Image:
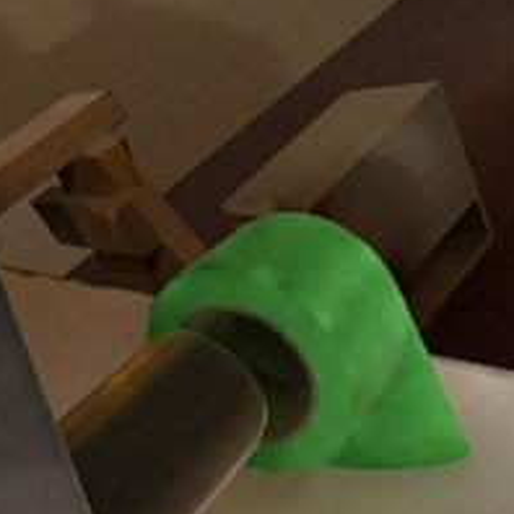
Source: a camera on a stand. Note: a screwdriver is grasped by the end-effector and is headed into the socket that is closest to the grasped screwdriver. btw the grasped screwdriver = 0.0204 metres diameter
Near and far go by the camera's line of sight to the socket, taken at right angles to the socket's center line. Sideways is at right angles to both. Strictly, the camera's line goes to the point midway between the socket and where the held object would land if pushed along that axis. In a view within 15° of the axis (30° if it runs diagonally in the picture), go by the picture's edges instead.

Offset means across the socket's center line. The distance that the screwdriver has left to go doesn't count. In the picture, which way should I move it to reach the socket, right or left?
right
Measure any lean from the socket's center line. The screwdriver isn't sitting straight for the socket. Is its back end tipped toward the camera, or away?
Away
